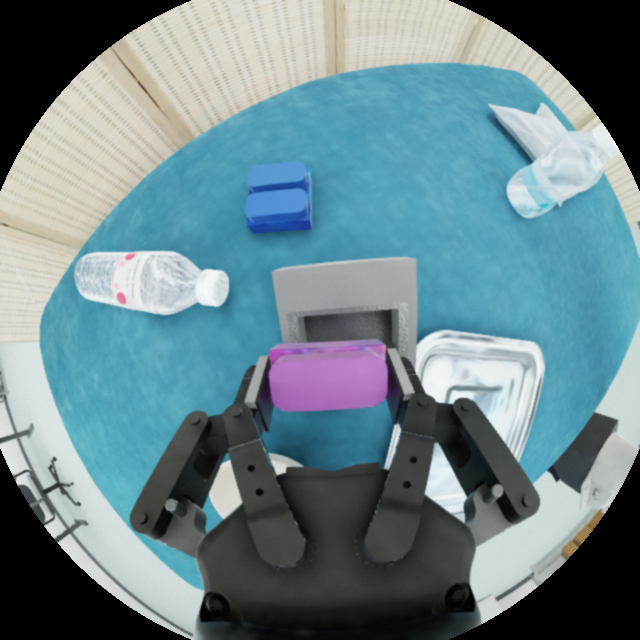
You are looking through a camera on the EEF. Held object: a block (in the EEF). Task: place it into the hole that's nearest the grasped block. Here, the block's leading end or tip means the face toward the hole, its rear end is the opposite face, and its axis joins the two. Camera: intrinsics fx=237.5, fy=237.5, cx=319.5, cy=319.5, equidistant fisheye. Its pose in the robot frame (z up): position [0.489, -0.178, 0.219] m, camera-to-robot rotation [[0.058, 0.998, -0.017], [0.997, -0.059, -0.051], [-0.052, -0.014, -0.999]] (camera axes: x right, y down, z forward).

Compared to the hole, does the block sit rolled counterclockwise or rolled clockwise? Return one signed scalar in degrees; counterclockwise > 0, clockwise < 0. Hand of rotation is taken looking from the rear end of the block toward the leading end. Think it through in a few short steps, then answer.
Across its leading end, its midline runs from [278, 368] to [378, 363]
Matched to the hole, that would run from [279, 370] to [378, 360]
So it's rolled about 3° clockwise
So: -3
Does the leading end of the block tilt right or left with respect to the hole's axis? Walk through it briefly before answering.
Leading end at [328, 366]
30 mm back along its center line: [330, 381]
If it were straight, that would be at [325, 394]
The difference has a component of 4.3 px right
At about 2.03 px/mm, that's 4.3 / 2.03 = 2.1 mm
Its rear end leans asin(2.1 / 30) = 4° that way, so its leading end points left
So: Left
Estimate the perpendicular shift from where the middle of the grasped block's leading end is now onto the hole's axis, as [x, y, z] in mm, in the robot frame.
[-12.4, 13.6, 4.8]
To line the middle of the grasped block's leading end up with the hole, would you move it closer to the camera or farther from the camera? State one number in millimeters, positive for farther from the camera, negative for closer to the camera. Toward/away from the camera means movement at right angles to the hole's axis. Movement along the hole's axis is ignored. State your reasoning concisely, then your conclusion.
Leading end at [328, 366], hole at [349, 337]
Gap along the axis ≈ 13.4 mm
Pushed straight in, it lands at [329, 356]
Its miss has a component of 19.7 px farther from the camera
Scale that way ≈ 1.4 px/mm
Offset = 19.7 / 1.4 = 14.1 mm
So: -14.1
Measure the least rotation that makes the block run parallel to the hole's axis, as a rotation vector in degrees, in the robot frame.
[5, 14, -1]
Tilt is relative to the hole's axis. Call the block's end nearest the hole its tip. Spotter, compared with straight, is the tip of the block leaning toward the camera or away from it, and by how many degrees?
Away from the camera, 14°
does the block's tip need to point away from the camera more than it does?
no
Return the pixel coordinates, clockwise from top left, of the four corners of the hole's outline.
[297, 316], [398, 308], [398, 355], [304, 362]
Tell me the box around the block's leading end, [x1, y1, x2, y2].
[276, 338, 378, 391]
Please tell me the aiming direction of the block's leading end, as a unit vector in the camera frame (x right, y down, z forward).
[0.01, -0.06, 1.00]
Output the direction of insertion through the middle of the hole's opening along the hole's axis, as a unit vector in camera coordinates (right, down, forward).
[0.08, -0.30, 0.95]
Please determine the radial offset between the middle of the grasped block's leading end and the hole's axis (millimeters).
19.0 mm
